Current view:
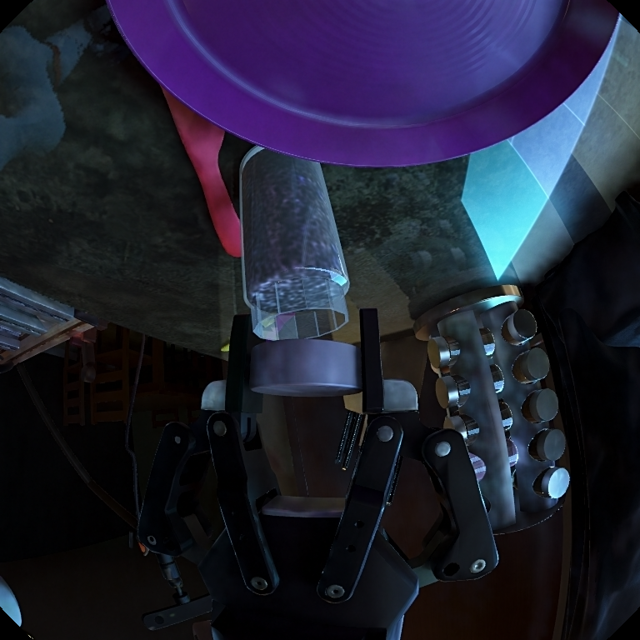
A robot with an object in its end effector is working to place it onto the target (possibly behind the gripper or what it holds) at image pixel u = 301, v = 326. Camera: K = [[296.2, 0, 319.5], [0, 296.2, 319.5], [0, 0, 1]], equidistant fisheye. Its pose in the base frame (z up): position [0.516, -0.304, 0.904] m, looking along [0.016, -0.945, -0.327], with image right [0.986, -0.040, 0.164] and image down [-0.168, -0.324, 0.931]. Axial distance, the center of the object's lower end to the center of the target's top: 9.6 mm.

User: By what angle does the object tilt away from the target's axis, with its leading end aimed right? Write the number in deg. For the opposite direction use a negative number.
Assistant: 9.7
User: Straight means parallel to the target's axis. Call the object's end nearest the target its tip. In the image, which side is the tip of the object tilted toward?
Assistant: Right
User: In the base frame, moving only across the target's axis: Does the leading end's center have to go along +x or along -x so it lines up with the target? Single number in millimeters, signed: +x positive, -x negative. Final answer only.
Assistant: -0.1
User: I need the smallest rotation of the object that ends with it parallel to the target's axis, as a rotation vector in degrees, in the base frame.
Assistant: [1, 10, 0]
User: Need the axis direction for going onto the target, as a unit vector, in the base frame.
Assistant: [0.00, 0.00, -1.00]
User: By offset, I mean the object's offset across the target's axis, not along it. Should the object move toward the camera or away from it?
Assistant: toward
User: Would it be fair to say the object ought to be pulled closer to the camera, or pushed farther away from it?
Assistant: pulled
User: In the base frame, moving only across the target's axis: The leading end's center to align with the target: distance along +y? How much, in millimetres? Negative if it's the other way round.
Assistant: 4.9
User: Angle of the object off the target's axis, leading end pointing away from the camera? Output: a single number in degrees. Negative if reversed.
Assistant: 0.2
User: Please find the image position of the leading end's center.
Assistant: (307, 353)
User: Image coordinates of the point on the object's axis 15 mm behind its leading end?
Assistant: (306, 392)
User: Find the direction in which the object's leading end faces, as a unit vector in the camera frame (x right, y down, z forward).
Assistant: [0.01, -0.94, 0.34]
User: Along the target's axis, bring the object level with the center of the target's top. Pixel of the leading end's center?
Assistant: (303, 330)
